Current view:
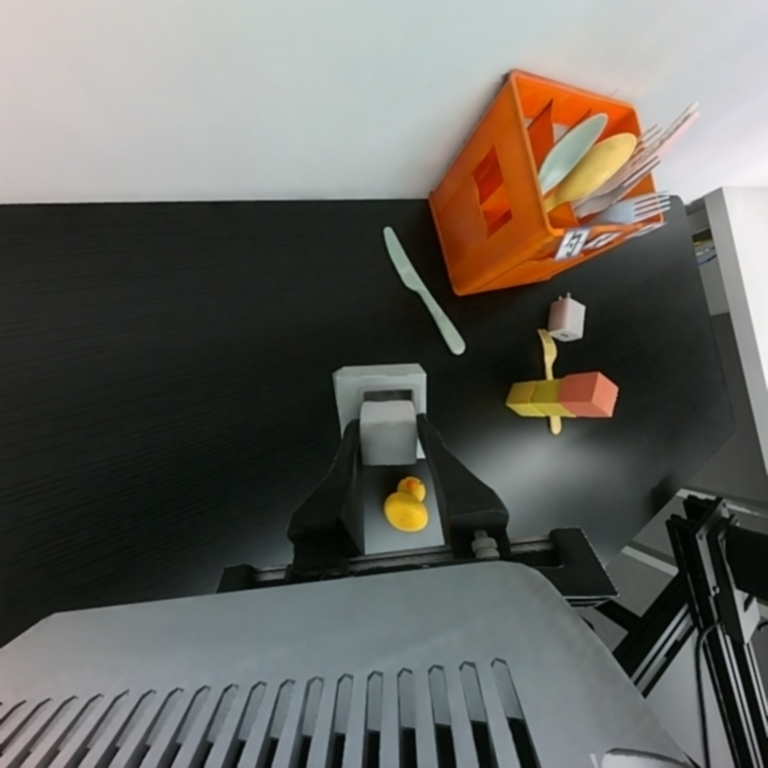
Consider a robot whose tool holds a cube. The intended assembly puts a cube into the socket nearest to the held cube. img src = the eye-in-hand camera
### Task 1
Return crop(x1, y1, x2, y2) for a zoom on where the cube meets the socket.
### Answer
crop(340, 370, 450, 480)
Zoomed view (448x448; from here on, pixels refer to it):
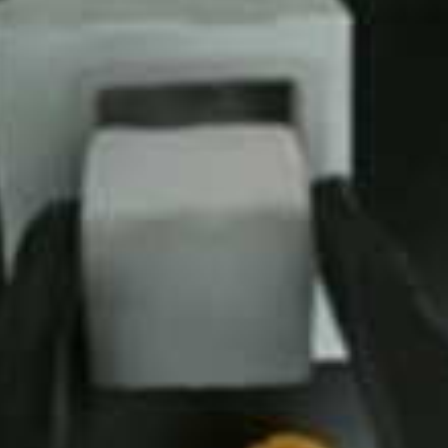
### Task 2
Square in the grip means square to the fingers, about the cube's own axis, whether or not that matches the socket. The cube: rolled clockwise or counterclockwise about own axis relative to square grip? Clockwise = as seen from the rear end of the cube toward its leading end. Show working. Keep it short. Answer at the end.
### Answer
Across its leading end, its midline runs from (93, 211) to (290, 206)
Square in the fingers, that would run from (94, 222) to (289, 196)
So it's rolled about 7° clockwise
=> Clockwise
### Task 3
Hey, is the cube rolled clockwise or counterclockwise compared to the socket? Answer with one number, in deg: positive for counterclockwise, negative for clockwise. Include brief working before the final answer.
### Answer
Across its leading end, its midline runs from (93, 211) to (290, 206)
Matched to the socket, that would run from (93, 213) to (290, 205)
So it's rolled about 1° clockwise
=> -1
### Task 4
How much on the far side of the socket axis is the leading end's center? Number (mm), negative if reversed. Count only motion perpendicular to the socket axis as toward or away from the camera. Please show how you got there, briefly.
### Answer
Leading end at (191, 209), socket at (198, 180)
Gap along the axis ≈ 4.9 mm
Pushed straight in, it lands at (191, 197)
Its miss has a component of 16.9 px away from the camera
Scale that way ≈ 5.3 px/mm
Offset = 16.9 / 5.3 = 3.2 mm
=> 3.2
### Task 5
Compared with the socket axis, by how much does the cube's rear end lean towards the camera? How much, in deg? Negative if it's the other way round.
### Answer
-5
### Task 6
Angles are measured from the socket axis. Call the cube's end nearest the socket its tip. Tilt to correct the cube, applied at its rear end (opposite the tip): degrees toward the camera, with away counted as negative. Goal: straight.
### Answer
5°
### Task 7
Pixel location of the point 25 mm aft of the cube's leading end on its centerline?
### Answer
(194, 294)
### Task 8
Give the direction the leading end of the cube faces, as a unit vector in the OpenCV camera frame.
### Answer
[-0.01, -0.35, 0.94]
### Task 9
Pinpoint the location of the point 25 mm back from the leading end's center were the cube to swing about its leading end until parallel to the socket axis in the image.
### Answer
(195, 282)
